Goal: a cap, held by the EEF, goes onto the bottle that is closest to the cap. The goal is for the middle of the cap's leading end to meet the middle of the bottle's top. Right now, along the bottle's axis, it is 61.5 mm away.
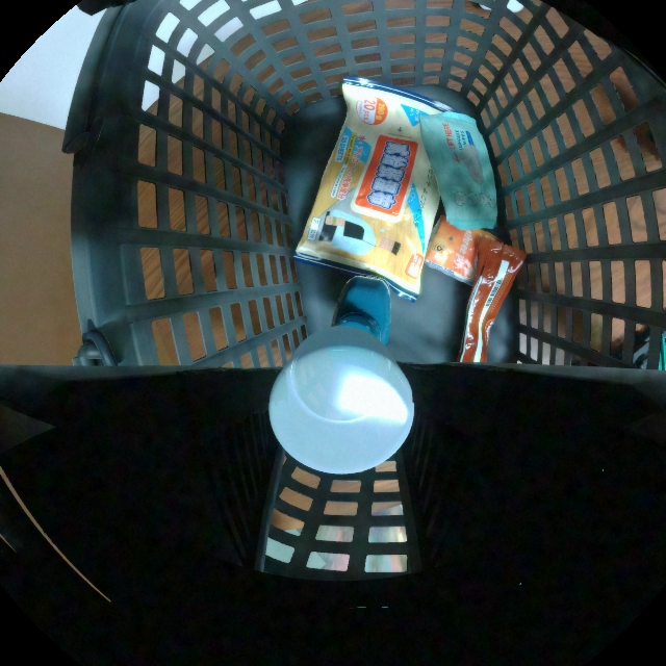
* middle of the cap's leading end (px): (341, 378)
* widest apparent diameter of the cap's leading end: 106 px
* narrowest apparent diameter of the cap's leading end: 99 px
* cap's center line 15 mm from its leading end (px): (341, 397)
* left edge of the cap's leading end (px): (288, 377)
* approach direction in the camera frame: [0.19, -0.19, 0.96]
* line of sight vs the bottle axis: 16°
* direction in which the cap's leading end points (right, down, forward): [0.03, -0.19, 0.98]
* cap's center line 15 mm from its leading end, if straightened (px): (332, 397)
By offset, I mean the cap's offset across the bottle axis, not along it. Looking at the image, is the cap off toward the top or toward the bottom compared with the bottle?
It's off toward the top of the image.
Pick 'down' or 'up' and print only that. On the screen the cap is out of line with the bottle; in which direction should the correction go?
down
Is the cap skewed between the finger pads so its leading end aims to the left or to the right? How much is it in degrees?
1° right
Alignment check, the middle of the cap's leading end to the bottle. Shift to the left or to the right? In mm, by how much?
5.4 mm left
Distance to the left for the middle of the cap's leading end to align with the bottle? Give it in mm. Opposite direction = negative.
5.4
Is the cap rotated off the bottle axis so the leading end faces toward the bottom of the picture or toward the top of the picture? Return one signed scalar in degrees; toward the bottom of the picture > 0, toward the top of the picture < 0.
1
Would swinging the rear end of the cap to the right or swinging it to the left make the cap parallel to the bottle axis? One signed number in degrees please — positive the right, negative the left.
-9
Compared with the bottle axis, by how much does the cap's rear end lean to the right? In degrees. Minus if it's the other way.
9
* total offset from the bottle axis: 7.6 mm
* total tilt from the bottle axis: 9°
